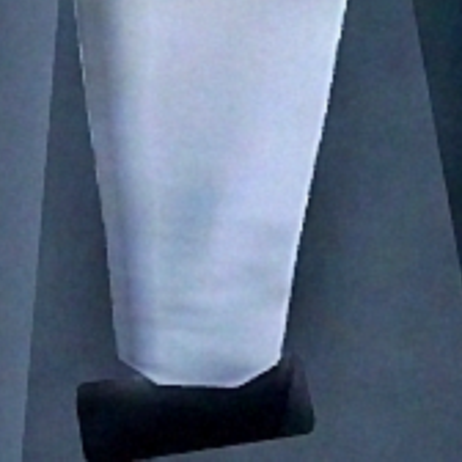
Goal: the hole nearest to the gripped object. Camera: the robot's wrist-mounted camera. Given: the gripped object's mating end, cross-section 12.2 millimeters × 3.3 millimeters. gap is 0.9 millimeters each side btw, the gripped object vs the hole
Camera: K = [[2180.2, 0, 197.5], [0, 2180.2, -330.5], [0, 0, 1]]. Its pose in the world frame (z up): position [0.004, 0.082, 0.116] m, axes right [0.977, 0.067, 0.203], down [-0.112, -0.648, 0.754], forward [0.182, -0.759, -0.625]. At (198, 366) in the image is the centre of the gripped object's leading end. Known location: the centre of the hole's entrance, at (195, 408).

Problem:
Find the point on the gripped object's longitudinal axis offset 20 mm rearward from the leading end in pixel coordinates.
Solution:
(203, 204)

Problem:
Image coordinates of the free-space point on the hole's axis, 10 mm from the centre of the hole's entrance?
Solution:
(206, 338)

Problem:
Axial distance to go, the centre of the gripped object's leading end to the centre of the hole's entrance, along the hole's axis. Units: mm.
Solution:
2.3 mm

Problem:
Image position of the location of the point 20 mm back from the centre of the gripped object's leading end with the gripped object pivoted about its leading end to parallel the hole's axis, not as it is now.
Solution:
(223, 210)

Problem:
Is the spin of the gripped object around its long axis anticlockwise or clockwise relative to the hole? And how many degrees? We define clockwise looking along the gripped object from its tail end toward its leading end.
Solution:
Clockwise, 12°

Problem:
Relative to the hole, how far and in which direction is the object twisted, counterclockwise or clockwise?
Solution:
It's twisted 12° clockwise.

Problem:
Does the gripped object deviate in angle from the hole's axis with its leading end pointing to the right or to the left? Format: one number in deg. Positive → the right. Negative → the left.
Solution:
+3

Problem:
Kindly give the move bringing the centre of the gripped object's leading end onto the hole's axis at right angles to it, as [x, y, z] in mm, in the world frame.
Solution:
[-0.4, 0.0, 1.6]

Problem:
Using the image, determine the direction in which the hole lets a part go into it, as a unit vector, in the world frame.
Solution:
[0.00, -1.00, 0.00]

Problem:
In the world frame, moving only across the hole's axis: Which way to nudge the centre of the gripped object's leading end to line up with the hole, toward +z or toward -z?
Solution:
+z

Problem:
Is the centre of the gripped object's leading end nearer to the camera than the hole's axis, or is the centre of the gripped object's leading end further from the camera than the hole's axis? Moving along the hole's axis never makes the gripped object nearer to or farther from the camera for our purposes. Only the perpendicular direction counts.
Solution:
Further

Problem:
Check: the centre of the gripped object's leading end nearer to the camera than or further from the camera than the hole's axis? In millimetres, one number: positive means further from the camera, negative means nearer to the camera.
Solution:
+1.6
